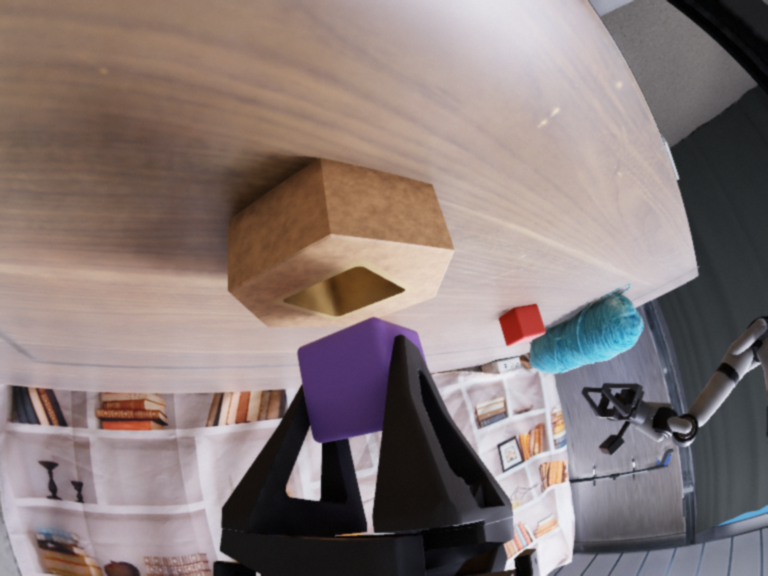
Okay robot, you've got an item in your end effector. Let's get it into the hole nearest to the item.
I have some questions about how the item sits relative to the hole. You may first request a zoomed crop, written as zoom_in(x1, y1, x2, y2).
zoom_in(180, 210, 470, 500)
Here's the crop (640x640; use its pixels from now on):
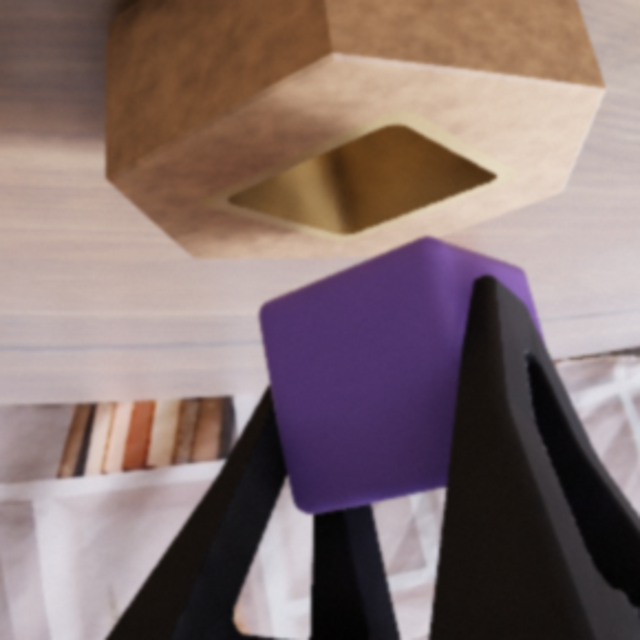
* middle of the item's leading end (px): [394, 283]
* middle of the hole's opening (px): [366, 189]
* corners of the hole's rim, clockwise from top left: [220, 201], [396, 120], [502, 177], [346, 236]
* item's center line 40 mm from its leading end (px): [440, 478]
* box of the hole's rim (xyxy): [220, 120, 502, 236]
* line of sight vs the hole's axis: 69°
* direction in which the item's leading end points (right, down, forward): [-0.23, -0.89, 0.39]
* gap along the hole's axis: 21.1 mm
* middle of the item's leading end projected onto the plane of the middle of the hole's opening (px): [377, 186]

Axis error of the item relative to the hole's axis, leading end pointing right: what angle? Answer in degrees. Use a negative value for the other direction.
-2

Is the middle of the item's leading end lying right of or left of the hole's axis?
right

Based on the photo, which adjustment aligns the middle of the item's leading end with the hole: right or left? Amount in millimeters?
left, 2.3 mm

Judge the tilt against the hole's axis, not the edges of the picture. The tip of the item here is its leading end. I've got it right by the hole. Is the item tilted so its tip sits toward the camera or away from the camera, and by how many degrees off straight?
Tip away from the camera, 2°

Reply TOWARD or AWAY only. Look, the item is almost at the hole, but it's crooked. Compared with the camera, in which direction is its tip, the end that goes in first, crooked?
AWAY

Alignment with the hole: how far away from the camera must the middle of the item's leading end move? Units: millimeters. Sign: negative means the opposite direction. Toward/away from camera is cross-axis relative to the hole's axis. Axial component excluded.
0.2

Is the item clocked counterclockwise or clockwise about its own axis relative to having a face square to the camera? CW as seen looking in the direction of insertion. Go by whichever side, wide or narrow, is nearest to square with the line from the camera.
counterclockwise
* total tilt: 3°
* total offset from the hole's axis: 2.3 mm
